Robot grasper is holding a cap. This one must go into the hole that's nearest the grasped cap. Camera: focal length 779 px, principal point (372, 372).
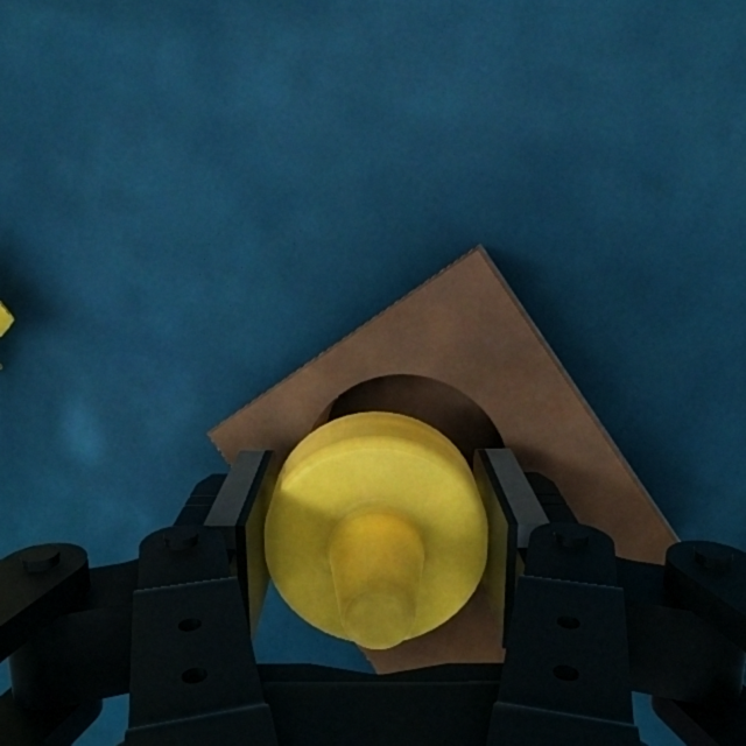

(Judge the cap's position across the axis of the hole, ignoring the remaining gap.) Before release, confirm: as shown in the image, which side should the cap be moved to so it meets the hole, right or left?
Right
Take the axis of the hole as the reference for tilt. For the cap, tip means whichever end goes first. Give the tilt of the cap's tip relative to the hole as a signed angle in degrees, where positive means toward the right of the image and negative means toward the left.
-9°
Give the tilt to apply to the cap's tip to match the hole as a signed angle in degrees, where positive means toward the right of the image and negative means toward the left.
+9°
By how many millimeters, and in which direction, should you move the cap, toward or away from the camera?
4 mm toward the camera
